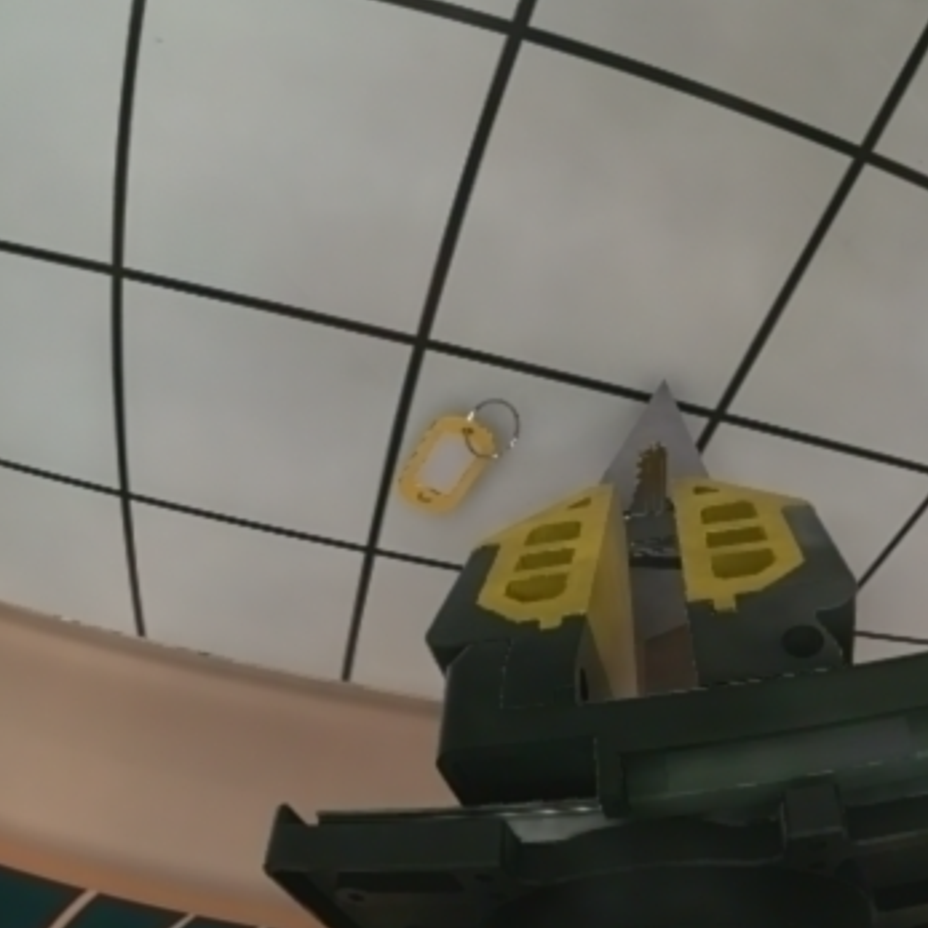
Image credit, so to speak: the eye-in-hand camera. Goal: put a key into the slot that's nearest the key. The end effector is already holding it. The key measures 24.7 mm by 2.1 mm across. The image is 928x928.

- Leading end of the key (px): [651, 551]
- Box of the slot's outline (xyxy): [597, 553, 703, 570]
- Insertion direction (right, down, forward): [-0.01, 0.74, 0.67]
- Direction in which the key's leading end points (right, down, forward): [-0.01, 0.51, 0.86]
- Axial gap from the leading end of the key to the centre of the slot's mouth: 4.7 mm
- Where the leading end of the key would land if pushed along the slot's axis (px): [651, 563]
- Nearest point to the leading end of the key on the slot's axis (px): [650, 549]
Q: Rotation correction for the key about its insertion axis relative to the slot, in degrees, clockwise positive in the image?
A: +14
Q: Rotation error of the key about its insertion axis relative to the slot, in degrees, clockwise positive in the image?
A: -14
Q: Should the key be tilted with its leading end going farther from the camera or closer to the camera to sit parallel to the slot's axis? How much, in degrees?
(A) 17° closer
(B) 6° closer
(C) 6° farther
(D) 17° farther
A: A
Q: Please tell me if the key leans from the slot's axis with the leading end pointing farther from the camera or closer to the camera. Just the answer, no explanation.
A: Farther
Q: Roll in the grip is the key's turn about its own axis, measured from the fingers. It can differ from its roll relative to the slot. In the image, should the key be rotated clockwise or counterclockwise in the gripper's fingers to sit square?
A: clockwise
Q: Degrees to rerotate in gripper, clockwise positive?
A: +5°
